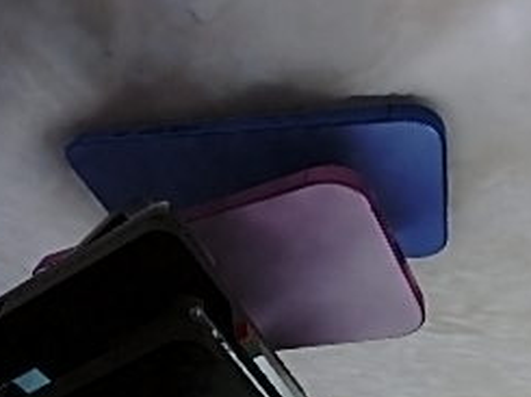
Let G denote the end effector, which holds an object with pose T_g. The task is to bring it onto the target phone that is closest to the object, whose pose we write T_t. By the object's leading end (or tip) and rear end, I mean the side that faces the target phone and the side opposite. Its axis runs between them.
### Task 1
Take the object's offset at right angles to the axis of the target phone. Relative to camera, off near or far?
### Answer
Far
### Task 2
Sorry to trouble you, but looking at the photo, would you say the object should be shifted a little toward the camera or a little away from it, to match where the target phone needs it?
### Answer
toward
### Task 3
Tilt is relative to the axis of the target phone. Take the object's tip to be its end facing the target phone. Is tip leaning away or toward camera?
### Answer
away
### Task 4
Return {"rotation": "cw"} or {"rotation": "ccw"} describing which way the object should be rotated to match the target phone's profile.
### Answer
{"rotation": "cw"}
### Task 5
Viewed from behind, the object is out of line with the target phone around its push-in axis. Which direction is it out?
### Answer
Counterclockwise
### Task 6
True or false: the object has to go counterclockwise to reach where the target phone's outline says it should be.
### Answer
False.
